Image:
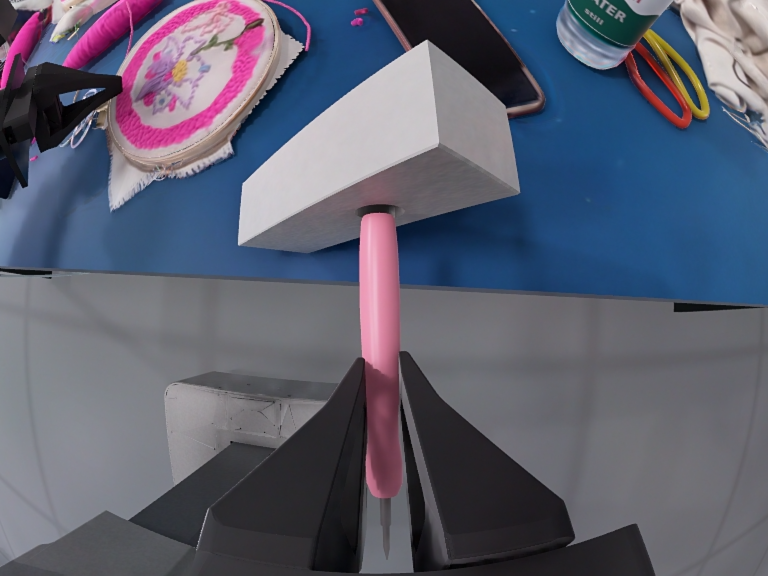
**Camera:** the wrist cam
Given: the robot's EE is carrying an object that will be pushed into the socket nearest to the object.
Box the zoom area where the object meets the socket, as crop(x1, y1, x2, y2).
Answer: crop(280, 150, 470, 340)
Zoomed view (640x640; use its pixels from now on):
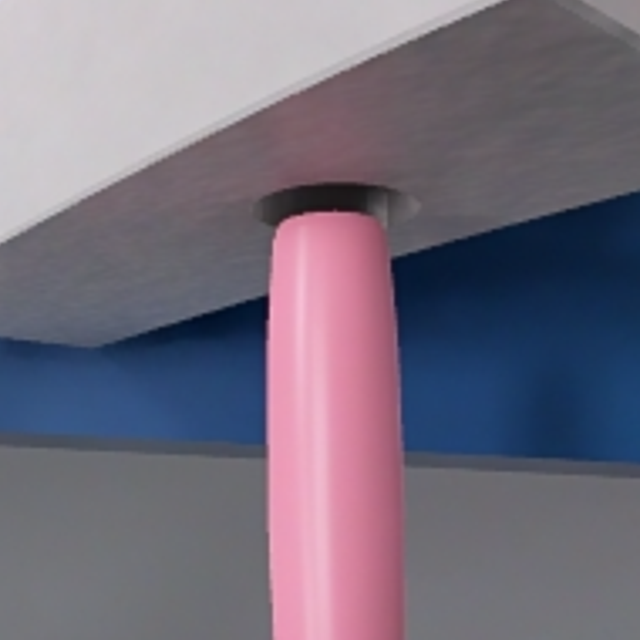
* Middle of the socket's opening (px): (335, 209)
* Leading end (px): (330, 226)
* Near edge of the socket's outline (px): (335, 182)
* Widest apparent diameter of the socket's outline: 169 px
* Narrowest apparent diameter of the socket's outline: 51 px
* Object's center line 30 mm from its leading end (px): (337, 519)
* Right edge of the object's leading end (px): (387, 225)
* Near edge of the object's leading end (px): (329, 209)
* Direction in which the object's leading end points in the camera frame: [-0.02, -1.00, 0.07]
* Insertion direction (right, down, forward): [-0.02, -1.00, 0.09]
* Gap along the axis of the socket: 3 mm
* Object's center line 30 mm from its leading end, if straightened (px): (336, 519)
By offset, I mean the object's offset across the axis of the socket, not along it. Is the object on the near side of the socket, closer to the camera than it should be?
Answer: Yes
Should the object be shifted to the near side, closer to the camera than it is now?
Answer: No
